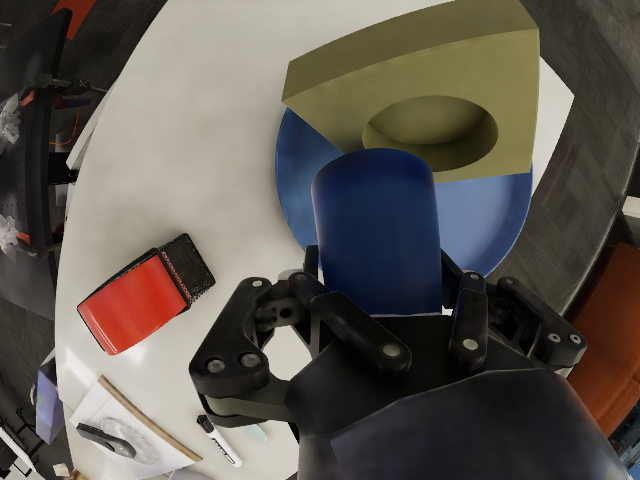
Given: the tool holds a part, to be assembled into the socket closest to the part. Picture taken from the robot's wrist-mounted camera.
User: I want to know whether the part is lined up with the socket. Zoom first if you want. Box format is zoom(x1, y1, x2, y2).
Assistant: zoom(210, 30, 590, 410)
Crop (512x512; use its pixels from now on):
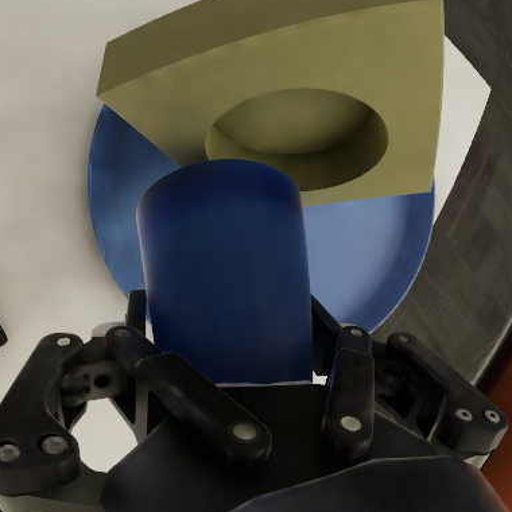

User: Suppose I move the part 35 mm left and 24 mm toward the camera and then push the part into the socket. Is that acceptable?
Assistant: No. That move goes the wrong way. Swing the part's back end 8° left and 9° away from the camera, pivoting on its leading end. Move the part 35 mm right and 24 mm toward the camera. Then push it straight in.

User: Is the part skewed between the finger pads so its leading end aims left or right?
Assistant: Left
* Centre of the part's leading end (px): x=219, y=214
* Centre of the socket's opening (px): x=298, y=150
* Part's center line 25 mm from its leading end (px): x=225, y=263
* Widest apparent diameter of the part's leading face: 165 px
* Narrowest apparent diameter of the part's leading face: 94 px
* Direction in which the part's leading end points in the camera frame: [-0.02, -0.92, 0.40]
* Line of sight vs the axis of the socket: 58°
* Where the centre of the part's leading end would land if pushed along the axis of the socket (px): x=219, y=180
